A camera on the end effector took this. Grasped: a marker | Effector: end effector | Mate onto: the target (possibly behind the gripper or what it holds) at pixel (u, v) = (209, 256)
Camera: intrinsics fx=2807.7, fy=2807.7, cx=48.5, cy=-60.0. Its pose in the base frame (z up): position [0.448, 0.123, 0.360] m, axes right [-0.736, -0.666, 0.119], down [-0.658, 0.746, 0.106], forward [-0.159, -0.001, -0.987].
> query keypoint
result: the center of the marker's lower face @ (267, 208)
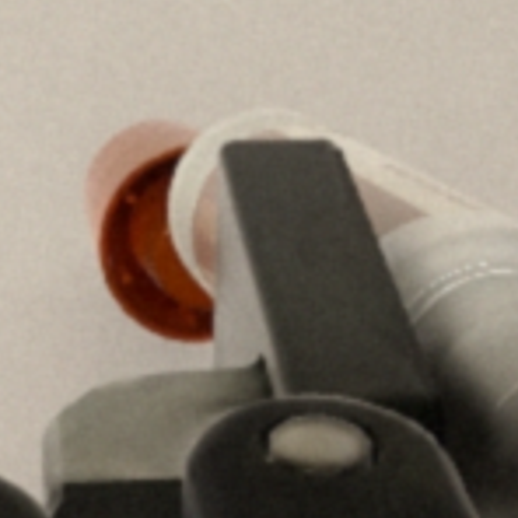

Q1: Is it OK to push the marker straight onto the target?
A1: Not yet. Swing the marker's tail end 3.2° right and 5.3° down in the image, pivoting on its leading end. Shift the marker 0.0047 m left and 0.0046 m down in the image. Then push it straight on.
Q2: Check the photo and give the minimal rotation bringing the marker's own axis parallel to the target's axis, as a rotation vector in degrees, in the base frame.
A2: [-2, -6, 0]
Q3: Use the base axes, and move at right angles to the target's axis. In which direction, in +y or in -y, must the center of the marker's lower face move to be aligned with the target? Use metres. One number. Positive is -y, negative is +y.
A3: -0.0066
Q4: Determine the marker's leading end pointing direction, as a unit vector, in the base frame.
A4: [-0.10, 0.03, -0.99]
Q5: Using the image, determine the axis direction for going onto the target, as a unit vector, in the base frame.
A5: [0.00, 0.00, -1.00]
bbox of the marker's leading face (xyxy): [167, 108, 366, 308]
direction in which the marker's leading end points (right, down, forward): [-0.06, -0.01, 1.00]
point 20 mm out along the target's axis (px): (253, 310)
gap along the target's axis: 0.0020 m
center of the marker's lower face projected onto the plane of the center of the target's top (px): (262, 203)
